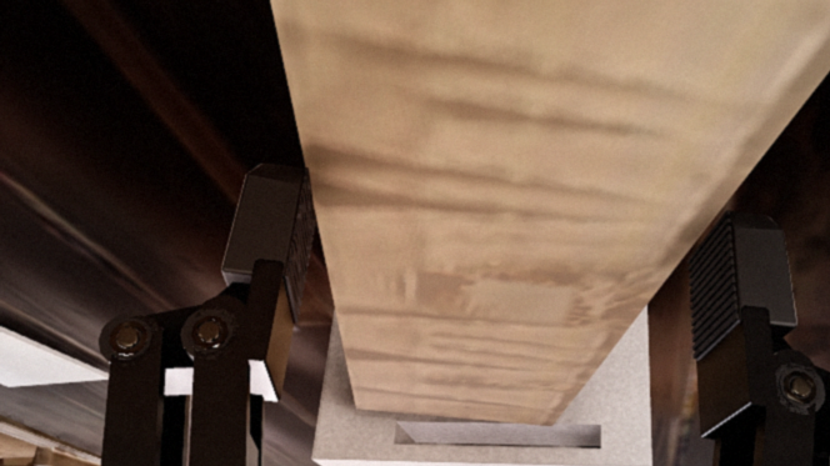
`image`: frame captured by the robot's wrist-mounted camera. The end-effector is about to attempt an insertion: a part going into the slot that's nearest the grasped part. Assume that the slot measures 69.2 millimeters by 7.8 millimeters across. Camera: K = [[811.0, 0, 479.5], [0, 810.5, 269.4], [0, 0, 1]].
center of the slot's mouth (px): (495, 434)
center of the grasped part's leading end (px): (455, 414)
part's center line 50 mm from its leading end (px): (466, 370)
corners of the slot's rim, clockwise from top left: (396, 421), (600, 424), (601, 448), (393, 444)
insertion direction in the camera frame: [0.17, 0.44, 0.88]
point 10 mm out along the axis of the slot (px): (490, 426)
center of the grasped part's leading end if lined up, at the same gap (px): (490, 426)

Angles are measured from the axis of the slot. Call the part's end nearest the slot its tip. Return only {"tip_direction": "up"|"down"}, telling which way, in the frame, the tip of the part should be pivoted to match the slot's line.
{"tip_direction": "down"}

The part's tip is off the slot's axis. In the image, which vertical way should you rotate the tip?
Down

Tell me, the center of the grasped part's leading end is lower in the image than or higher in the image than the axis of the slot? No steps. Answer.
higher

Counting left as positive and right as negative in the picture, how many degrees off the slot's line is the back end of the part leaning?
-15°

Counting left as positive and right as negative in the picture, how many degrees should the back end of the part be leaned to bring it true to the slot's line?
15°

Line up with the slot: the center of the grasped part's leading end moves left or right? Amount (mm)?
right, 12 mm
